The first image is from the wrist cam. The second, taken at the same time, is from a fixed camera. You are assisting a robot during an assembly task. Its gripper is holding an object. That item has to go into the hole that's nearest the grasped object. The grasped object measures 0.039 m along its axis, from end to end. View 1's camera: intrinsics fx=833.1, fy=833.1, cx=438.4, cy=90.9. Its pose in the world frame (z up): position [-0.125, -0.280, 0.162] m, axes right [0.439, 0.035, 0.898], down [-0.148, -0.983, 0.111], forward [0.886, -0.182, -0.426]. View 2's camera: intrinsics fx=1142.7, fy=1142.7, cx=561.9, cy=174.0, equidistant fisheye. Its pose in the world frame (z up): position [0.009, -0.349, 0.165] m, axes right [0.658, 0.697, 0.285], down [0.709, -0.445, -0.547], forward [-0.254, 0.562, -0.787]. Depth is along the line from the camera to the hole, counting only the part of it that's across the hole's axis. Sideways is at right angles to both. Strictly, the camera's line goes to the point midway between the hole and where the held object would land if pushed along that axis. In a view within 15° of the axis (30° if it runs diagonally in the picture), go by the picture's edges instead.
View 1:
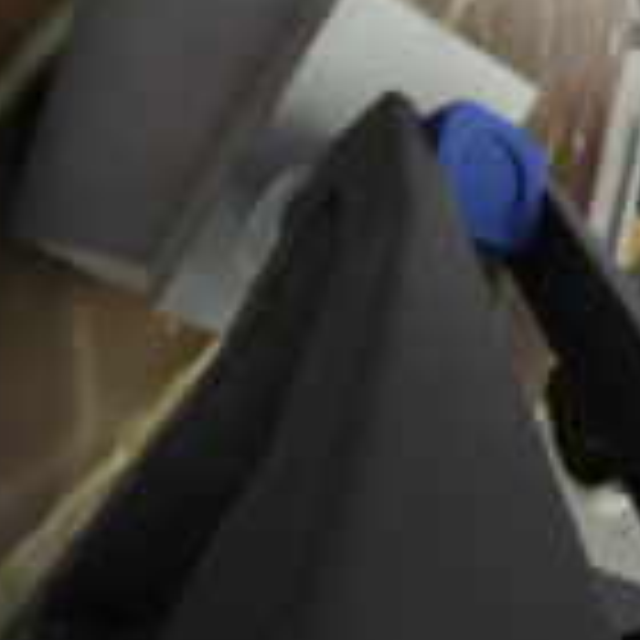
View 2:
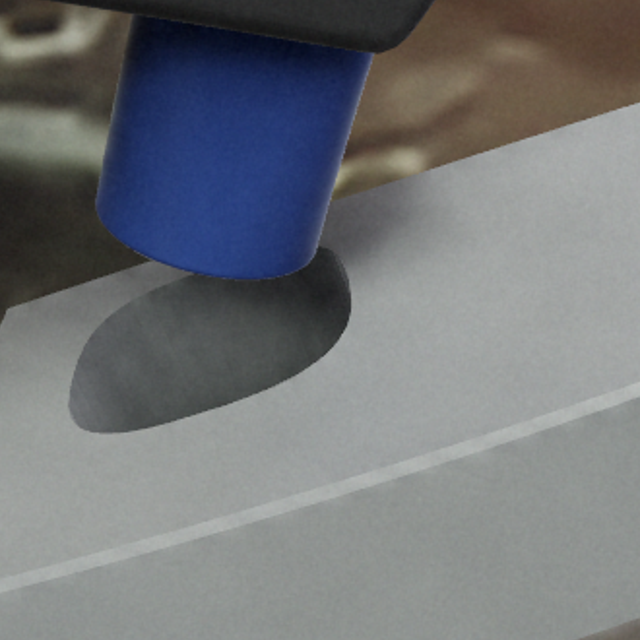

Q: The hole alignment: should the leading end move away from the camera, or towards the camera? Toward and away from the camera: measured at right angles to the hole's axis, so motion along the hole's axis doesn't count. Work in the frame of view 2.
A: Towards
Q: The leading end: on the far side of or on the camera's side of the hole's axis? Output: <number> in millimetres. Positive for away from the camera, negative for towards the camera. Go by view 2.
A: +0.7
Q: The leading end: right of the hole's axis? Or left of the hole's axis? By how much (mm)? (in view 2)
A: Right, 2.8 mm
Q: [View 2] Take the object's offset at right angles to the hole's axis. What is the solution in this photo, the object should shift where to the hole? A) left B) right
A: A
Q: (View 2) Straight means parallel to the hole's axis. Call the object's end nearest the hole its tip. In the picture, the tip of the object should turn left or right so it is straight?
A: right
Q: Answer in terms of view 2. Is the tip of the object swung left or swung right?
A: It's swung left.
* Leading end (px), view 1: (326,233)
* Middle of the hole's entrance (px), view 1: (314,235)
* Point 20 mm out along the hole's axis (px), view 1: (347,285)
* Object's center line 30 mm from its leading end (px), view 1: (443,191)
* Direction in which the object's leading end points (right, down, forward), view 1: [-0.58, 0.30, 0.75]
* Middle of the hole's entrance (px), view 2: (208,331)
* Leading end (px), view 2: (206,225)
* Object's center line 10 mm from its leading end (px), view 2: (236,91)
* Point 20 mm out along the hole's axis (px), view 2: (100,73)
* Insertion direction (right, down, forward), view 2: [0.24, 0.88, 0.40]
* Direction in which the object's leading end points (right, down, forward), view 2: [-0.31, 0.91, 0.29]
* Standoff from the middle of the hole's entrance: 7.2 mm
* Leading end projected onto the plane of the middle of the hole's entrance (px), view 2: (242,312)
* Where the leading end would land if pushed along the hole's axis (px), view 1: (316,218)
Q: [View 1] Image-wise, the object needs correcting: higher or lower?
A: Lower
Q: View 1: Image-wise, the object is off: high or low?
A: High
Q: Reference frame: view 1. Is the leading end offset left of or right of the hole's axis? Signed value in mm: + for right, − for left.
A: +0.3
